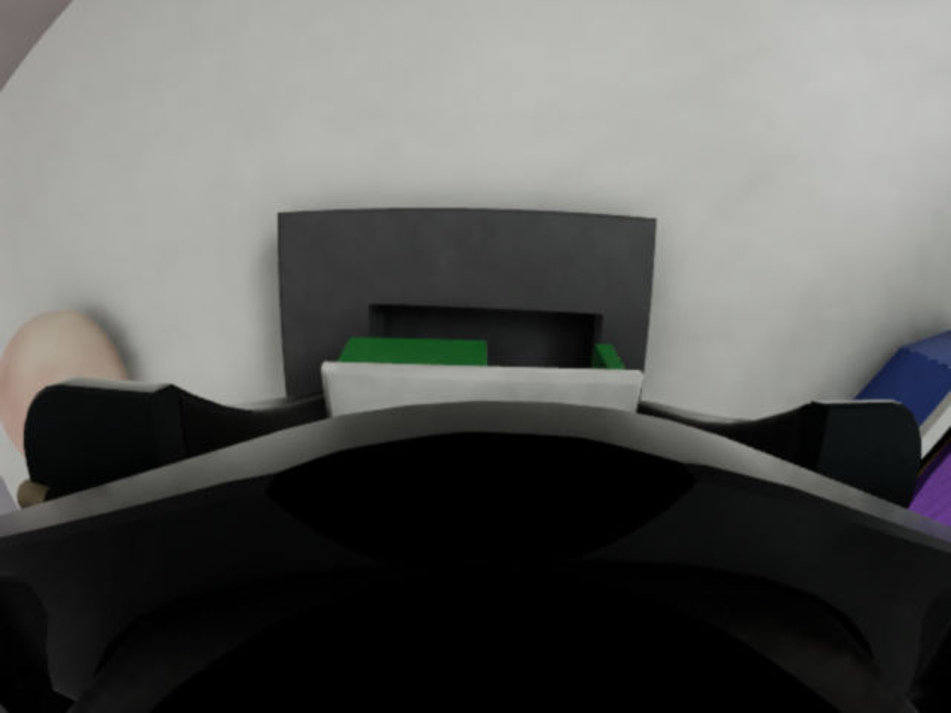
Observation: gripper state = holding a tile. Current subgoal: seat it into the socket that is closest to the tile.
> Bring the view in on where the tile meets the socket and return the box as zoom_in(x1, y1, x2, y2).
zoom_in(230, 140, 700, 610)
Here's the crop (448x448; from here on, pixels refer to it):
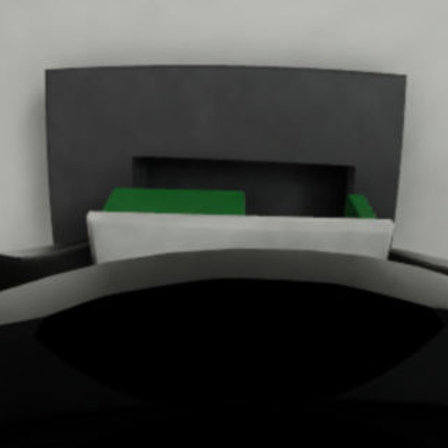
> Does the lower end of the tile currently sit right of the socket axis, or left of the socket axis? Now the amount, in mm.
1.5 mm right
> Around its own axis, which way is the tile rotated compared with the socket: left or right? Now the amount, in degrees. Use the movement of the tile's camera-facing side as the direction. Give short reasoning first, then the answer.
Across its leading end, its midline runs from (122, 271) to (349, 276)
Matched to the socket, that would run from (122, 272) to (349, 275)
So it's rolled about 1° right
Answer: 1° right
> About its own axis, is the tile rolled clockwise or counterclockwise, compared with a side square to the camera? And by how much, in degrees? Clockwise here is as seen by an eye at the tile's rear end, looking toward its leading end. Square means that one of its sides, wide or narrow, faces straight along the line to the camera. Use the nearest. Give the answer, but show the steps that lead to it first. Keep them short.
Across its leading end, its midline runs from (122, 271) to (349, 276)
Square to the camera, that would run from (122, 274) to (350, 273)
So it's rolled about 2° clockwise
Answer: 2° clockwise
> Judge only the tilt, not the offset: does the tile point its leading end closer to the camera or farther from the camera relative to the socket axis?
closer
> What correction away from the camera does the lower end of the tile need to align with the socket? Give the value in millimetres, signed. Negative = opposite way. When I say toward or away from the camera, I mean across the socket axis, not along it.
-3.5
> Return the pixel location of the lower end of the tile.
(236, 275)
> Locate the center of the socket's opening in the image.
(238, 246)
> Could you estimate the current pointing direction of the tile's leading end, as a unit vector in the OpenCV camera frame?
[0.00, -0.43, 0.90]
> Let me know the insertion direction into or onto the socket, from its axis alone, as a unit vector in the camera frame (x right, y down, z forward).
[0.12, -0.25, 0.96]
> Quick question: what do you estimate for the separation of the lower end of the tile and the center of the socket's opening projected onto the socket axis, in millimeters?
10.7
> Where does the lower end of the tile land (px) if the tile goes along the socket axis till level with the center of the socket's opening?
(240, 260)
